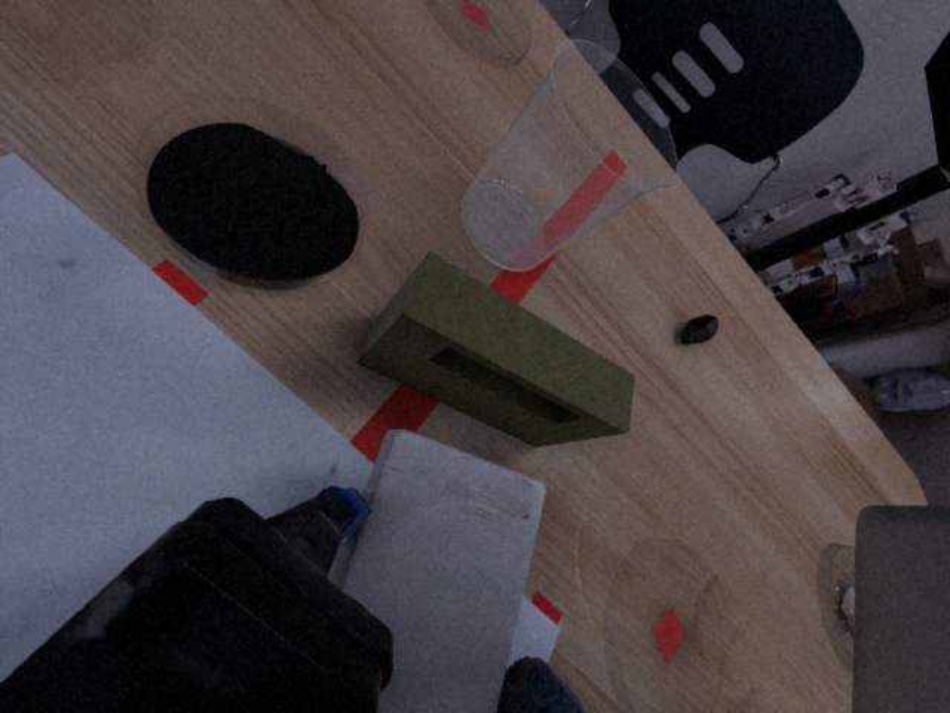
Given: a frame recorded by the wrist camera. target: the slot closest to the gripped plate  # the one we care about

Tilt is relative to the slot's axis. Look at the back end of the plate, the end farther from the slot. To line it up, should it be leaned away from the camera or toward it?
Toward it
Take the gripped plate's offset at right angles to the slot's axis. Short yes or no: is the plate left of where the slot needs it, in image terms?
Yes
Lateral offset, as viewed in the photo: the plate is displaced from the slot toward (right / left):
Left
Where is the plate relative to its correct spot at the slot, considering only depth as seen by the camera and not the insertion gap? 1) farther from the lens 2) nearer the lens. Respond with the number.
2
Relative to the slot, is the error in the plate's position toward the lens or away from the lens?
Toward the lens
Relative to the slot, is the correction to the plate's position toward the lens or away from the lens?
Away from the lens
